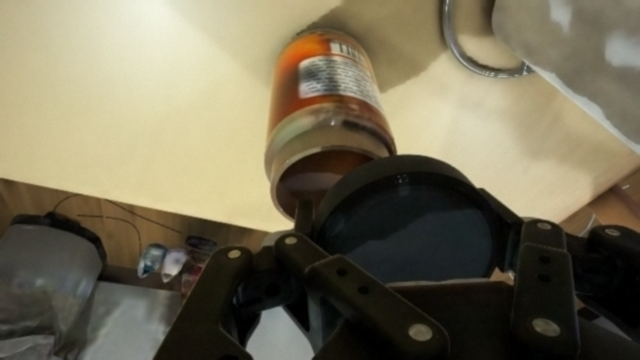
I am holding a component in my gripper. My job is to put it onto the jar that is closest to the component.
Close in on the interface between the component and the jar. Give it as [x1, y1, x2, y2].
[240, 0, 600, 360]
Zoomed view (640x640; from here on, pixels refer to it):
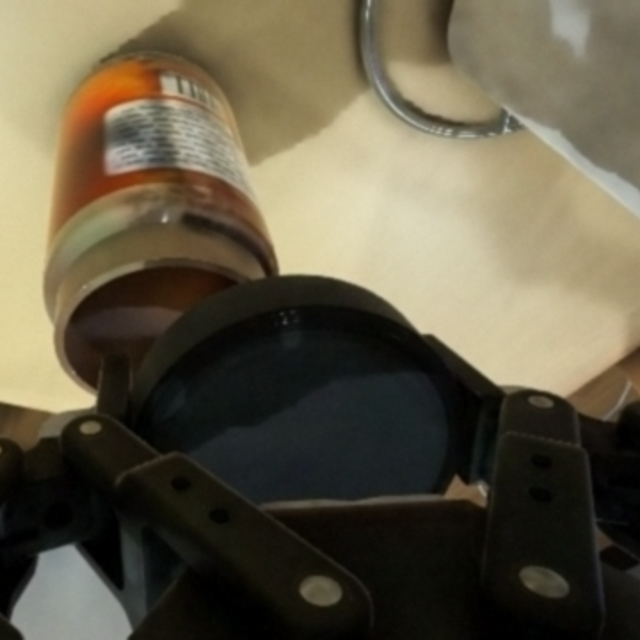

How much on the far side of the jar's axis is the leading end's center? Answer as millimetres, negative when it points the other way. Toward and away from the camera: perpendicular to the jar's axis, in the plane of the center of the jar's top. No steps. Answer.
-6.4

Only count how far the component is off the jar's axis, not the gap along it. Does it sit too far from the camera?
No.

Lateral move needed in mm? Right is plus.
-26.5 mm

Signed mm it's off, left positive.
-26.5 mm

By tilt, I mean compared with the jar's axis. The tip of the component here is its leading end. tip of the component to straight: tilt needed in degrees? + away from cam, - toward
-20.3°

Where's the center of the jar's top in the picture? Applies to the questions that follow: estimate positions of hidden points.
(166, 344)

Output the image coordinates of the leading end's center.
(279, 416)

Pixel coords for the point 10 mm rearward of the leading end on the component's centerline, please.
(289, 440)

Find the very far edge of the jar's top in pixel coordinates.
(182, 409)

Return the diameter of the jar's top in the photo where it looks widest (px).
224

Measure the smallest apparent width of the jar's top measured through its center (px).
152

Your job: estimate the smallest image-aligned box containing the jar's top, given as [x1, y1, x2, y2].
[55, 257, 278, 411]

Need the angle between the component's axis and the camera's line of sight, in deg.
36.6

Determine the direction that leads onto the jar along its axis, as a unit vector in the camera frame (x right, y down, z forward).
[-0.04, -0.71, 0.70]

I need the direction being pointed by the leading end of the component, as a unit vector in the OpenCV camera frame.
[-0.03, -0.42, 0.91]

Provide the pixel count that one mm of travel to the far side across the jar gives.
2.3

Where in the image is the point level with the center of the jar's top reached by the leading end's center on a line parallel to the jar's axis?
(254, 314)

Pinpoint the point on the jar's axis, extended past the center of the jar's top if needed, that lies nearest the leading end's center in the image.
(176, 445)
